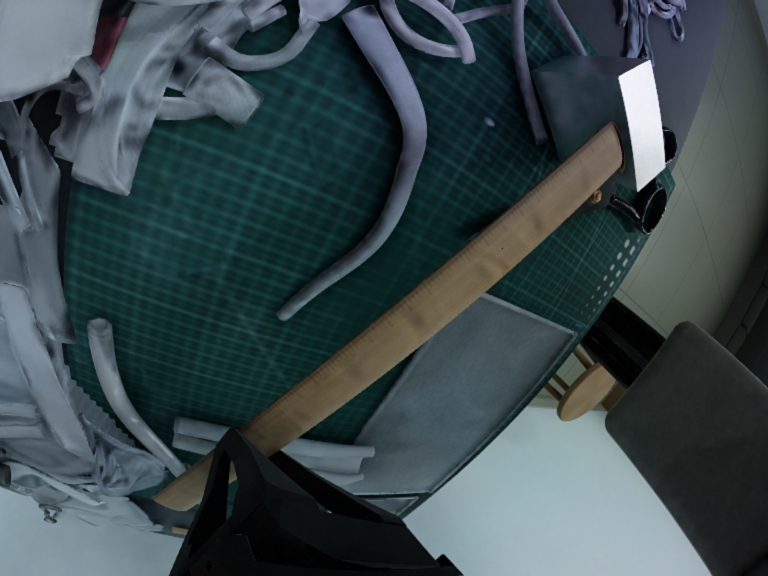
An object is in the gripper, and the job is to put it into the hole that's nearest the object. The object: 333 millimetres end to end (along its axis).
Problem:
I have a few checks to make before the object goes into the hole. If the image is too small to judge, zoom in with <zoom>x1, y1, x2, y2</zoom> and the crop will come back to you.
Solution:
<zoom>450, 40, 680, 270</zoom>
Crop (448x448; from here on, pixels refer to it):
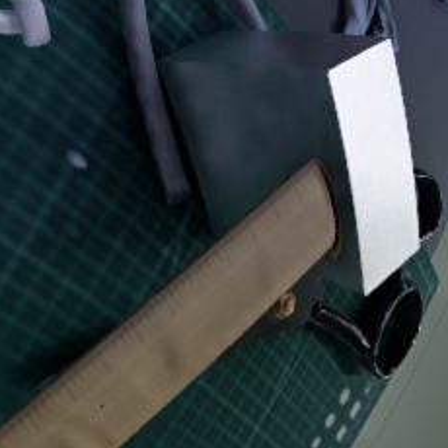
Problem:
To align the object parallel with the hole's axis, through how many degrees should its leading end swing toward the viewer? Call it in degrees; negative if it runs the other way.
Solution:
0
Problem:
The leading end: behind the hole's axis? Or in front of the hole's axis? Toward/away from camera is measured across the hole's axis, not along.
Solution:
in front
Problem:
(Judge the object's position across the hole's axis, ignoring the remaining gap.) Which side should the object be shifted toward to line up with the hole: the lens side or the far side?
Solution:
the far side
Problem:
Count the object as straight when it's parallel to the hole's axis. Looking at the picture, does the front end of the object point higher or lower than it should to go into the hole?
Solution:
higher
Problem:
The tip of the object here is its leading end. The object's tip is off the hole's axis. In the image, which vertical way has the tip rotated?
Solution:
Up
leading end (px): (326, 203)
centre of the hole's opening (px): (331, 211)
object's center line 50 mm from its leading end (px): (212, 309)
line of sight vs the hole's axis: 47°
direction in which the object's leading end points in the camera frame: [0.77, -0.64, -0.08]
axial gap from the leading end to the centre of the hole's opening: 10.1 mm
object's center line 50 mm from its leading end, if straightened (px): (201, 293)
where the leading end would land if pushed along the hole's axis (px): (346, 188)
